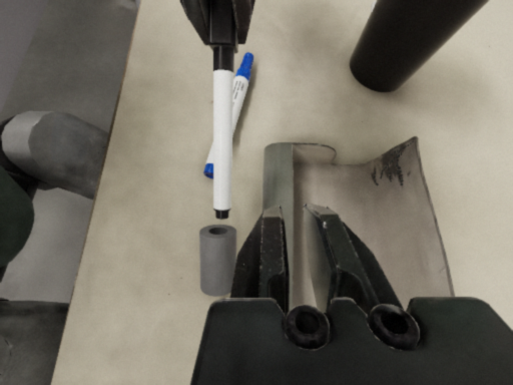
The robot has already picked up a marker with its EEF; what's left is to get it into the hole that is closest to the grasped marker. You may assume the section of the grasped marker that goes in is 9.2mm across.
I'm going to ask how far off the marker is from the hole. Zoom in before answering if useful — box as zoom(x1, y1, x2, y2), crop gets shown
zoom(170, 140, 280, 250)
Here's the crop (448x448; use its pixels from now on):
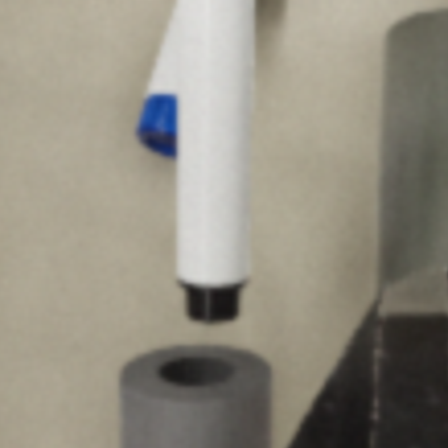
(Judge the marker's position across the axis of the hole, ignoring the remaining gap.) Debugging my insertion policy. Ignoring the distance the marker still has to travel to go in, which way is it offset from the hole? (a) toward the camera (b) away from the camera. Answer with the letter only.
b
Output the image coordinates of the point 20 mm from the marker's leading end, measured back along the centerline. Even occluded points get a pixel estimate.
(214, 164)
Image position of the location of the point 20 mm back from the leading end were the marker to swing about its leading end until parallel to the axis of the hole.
(214, 164)
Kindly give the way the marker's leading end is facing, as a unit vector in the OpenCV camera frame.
[-0.04, 0.97, 0.23]
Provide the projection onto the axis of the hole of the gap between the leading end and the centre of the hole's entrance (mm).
5.9
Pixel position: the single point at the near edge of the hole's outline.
(196, 386)
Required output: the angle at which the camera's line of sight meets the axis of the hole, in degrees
68
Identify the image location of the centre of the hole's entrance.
(197, 370)
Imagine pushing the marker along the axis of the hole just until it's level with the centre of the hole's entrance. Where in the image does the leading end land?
(212, 357)
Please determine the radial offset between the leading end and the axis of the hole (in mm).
5.1
